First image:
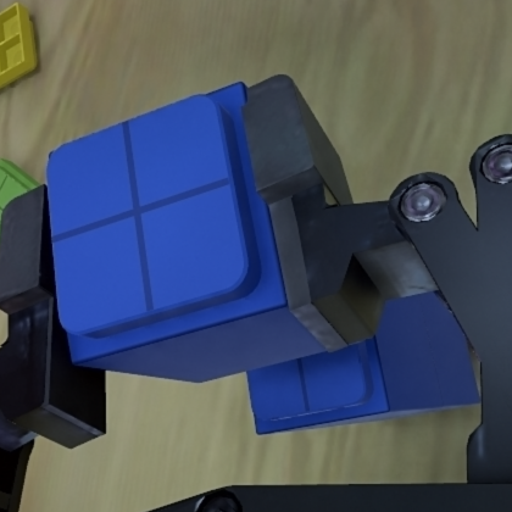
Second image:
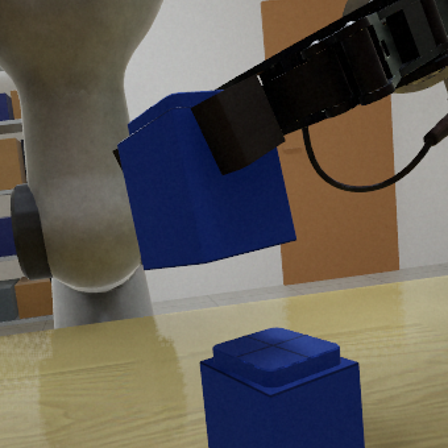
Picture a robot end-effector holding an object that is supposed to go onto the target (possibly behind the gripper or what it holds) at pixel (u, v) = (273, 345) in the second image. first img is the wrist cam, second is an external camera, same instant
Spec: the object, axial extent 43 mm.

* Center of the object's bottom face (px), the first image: (261, 275)
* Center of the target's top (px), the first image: (297, 348)
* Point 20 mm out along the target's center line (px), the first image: (249, 344)
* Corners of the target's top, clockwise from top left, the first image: (234, 300), (343, 270), (368, 402), (251, 424)
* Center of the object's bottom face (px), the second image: (216, 256)
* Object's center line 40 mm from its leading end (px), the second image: (187, 118)
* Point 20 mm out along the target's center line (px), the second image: (267, 276)
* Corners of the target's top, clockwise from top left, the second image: (206, 345), (276, 324), (346, 345), (269, 371)
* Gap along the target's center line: 26.9 mm
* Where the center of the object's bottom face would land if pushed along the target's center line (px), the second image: (225, 346)
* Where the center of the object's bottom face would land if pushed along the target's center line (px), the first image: (324, 291)
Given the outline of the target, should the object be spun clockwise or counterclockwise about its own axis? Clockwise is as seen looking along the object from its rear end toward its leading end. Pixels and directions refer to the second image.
Clockwise
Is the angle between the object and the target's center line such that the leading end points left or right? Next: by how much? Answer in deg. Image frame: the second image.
Right, 7°
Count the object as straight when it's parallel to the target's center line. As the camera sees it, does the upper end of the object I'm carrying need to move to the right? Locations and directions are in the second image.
Yes
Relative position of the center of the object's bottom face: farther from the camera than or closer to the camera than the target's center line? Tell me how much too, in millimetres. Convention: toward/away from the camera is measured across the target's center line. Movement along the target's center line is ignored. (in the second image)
Farther, 0.4 mm
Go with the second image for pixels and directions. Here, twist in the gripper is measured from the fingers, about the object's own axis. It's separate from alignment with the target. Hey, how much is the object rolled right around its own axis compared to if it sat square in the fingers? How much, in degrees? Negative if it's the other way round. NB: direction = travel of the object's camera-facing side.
-6
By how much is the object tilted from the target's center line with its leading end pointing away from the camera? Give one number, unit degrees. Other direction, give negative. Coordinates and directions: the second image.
-6
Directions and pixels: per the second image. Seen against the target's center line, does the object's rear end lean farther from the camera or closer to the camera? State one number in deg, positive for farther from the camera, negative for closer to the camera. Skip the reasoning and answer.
6
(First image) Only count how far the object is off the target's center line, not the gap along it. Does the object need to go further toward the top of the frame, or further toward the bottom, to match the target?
Further toward the bottom
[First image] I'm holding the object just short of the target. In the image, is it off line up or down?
up
